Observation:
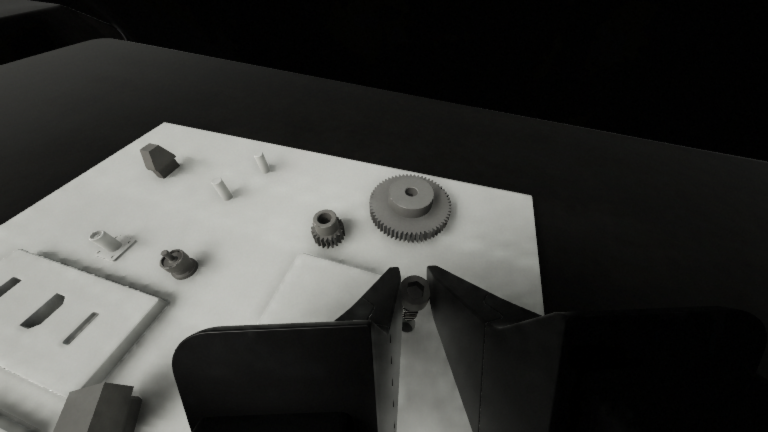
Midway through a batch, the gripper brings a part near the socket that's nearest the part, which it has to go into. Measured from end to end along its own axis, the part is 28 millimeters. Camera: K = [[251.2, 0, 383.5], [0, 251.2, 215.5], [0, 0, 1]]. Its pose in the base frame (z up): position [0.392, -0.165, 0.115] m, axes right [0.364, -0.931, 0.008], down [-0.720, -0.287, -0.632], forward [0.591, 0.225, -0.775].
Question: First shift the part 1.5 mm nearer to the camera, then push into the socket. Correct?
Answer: Yes. It's already straight, so go ahead.

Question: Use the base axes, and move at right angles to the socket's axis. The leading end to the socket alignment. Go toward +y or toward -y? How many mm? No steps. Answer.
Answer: 0.3 mm -y

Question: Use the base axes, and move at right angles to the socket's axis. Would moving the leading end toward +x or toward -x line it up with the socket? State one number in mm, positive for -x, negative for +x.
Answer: 1.5

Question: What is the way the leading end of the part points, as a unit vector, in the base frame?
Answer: [0.00, 0.01, -1.00]

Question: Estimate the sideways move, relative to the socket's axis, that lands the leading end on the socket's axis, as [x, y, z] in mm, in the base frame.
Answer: [-1.5, -0.3, 0.0]
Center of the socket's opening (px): (406, 323)
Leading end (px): (409, 312)
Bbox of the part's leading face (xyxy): [400, 303, 417, 320]
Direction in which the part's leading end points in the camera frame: [-0.01, 0.63, 0.78]
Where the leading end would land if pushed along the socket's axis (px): (407, 320)
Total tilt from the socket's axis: 1°
